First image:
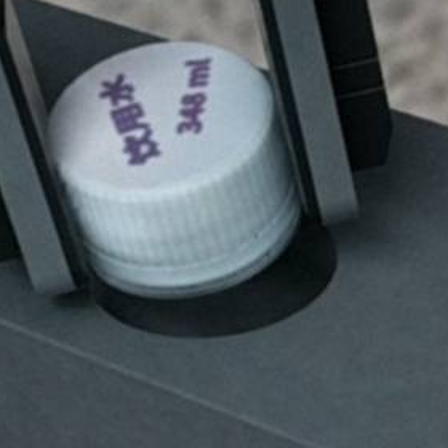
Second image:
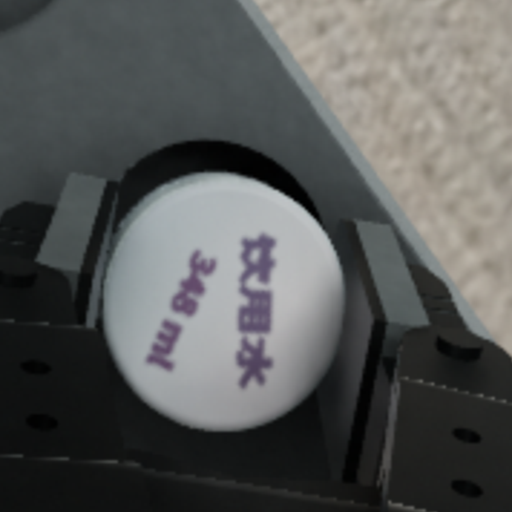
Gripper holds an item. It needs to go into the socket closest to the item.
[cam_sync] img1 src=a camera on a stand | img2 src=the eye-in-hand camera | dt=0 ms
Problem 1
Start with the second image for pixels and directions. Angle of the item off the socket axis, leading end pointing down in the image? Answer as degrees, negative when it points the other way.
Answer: 8.0
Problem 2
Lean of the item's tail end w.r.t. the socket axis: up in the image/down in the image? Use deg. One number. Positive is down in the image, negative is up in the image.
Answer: -8.0
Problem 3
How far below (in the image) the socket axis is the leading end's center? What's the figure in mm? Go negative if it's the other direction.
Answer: 2.1
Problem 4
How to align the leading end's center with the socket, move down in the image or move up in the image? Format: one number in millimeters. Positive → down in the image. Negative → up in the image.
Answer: -2.1
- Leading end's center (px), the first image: (190, 215)
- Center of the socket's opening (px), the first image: (212, 262)
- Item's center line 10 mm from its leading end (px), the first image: (175, 162)
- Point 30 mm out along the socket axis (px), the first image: (190, 73)
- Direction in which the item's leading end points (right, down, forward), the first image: [0.10, 0.67, 0.74]
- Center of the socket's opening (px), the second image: (207, 263)
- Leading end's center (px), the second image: (214, 288)
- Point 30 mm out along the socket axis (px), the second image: (180, 311)
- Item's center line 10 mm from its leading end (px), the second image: (218, 293)
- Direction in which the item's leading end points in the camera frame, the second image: [-0.07, 0.18, 0.98]
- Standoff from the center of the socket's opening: 7.0 mm
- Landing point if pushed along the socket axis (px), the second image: (219, 278)
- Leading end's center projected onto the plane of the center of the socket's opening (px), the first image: (196, 257)
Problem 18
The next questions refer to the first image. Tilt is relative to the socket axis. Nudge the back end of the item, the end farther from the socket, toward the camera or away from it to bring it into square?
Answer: Away from it
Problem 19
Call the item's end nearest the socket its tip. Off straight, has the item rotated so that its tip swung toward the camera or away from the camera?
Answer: Away from the camera
